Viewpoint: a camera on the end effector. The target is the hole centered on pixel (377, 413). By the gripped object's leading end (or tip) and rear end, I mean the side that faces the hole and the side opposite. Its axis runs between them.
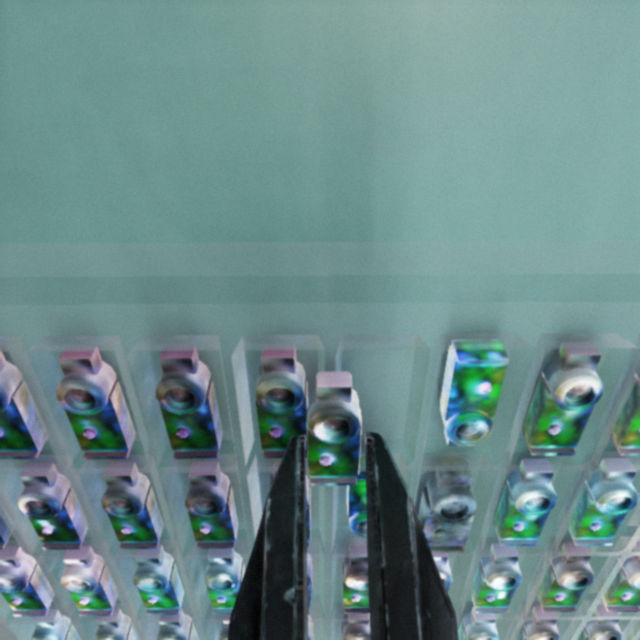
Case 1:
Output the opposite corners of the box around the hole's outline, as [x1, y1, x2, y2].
[333, 349, 430, 466]
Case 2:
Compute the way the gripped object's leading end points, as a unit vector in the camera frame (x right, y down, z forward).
[-0.01, -0.62, 0.79]
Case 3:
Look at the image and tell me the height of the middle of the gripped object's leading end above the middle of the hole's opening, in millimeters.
1.6 mm
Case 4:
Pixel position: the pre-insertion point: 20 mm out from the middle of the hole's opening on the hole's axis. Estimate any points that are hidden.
[386, 479]
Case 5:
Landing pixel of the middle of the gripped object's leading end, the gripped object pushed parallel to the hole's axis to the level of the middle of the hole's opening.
[333, 413]
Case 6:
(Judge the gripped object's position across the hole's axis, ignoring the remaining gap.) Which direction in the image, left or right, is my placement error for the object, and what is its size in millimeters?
Left, 11.1 mm
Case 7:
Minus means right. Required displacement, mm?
-11.1 mm
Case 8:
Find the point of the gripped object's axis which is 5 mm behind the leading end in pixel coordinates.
[333, 434]
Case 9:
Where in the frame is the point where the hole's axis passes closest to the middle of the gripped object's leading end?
[378, 417]
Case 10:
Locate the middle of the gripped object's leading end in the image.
[333, 418]
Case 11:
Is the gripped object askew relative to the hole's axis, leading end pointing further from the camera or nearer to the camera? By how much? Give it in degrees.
Nearer, 2°
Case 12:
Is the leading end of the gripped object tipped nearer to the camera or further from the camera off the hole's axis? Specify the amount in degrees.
Nearer, 2°
